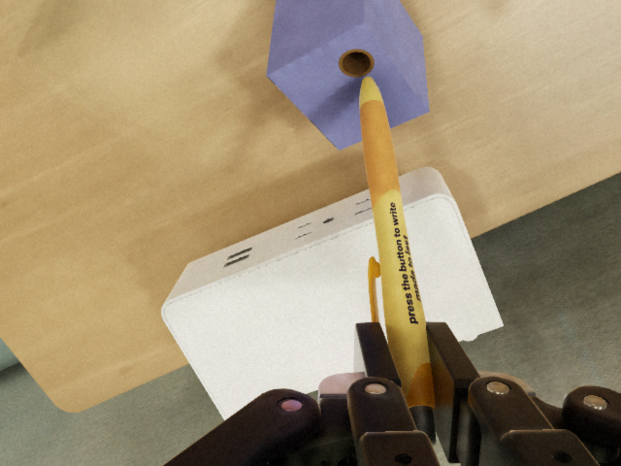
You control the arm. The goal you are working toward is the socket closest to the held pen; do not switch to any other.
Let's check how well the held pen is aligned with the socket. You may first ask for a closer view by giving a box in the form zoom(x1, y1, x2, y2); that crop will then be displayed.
zoom(290, 40, 430, 180)
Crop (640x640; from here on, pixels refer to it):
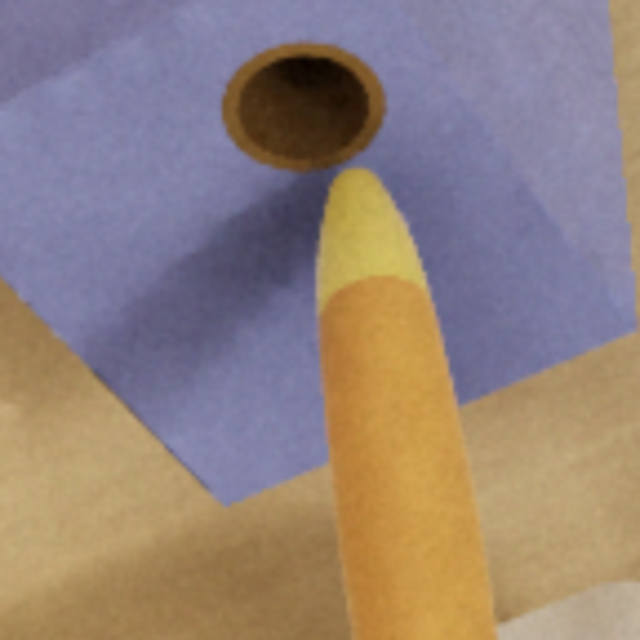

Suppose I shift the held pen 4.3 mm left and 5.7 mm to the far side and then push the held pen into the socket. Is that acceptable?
No. That move goes the wrong way. Swing the held pen's back end 5° left, pivoting on its leading end. Shift the held pen 4.3 mm left and 5.7 mm to the near side. Then guide it straight in.
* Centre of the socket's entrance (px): (303, 108)
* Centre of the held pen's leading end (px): (354, 184)
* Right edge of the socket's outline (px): (369, 106)
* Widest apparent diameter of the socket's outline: 132 px
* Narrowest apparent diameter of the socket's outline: 104 px
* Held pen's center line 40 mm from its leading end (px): (408, 536)
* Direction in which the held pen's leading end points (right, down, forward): [-0.05, -0.82, 0.57]
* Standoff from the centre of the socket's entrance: 3.1 mm
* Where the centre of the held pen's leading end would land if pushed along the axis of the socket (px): (354, 159)
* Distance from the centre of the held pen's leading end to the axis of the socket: 7.1 mm
